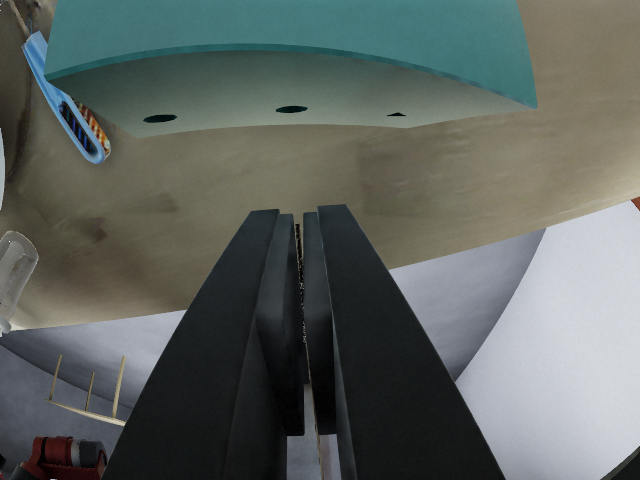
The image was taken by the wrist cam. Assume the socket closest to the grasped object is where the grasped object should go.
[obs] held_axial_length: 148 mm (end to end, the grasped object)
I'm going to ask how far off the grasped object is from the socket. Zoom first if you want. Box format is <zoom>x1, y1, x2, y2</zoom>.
<zoom>190, 80, 430, 320</zoom>
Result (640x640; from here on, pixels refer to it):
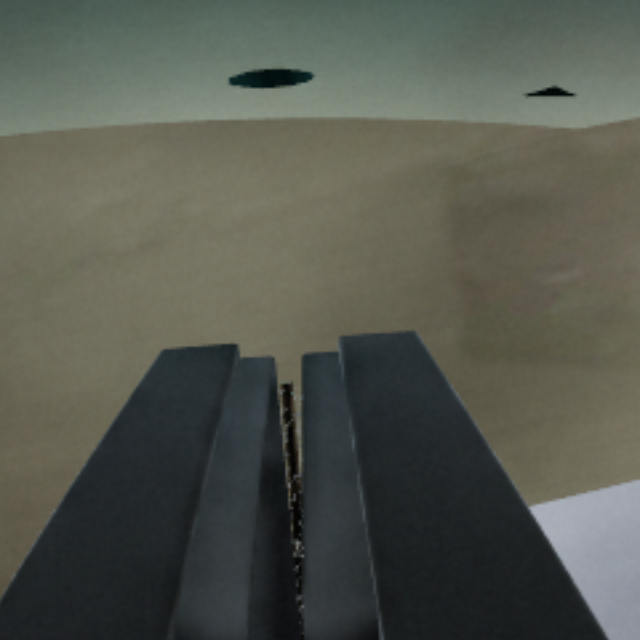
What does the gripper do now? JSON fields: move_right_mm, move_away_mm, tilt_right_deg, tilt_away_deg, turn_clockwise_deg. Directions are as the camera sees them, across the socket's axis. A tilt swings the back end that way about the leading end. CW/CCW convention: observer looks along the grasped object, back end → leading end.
{"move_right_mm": 0.4, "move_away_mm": -0.1, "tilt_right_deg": 0, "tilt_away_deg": 3, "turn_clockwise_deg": 0}
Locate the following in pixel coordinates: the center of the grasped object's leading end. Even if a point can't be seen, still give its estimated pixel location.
(286, 382)
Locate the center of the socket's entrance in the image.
(270, 79)
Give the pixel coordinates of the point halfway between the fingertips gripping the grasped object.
(300, 495)
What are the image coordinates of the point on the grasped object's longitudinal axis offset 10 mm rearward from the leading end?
(295, 493)
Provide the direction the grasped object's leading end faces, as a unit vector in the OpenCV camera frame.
[-0.07, -0.98, -0.18]
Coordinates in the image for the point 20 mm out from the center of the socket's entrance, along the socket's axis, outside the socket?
(285, 309)
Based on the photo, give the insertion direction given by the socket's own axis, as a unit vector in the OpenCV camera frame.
[-0.06, -0.97, -0.23]
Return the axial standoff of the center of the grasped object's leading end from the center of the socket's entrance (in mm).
26.3 mm
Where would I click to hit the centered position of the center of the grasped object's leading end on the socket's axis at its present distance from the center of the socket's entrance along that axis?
(291, 382)
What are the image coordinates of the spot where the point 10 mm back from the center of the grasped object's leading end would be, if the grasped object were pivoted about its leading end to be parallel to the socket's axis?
(295, 491)
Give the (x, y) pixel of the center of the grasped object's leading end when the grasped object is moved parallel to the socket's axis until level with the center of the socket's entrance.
(266, 79)
